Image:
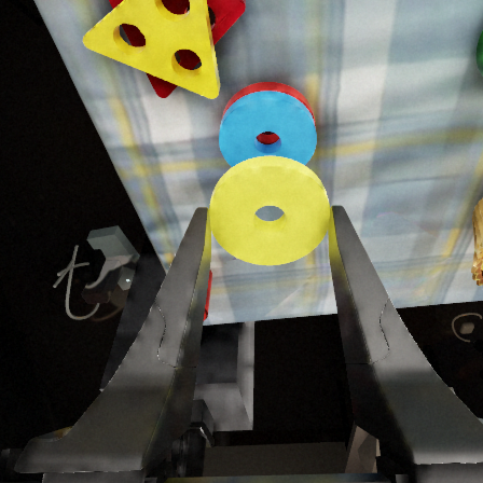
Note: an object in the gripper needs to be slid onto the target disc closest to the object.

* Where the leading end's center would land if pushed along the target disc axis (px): x=268, y=148
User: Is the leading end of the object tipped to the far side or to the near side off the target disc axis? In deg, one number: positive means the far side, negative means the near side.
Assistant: 11
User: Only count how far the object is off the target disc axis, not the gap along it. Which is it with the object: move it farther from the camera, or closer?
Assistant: Move it closer to the camera, 2.9 mm.
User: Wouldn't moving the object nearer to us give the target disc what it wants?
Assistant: Yes
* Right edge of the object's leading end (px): x=327, y=206
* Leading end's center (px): x=269, y=207
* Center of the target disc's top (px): x=267, y=143
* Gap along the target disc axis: 38.3 mm
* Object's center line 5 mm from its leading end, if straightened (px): x=269, y=217
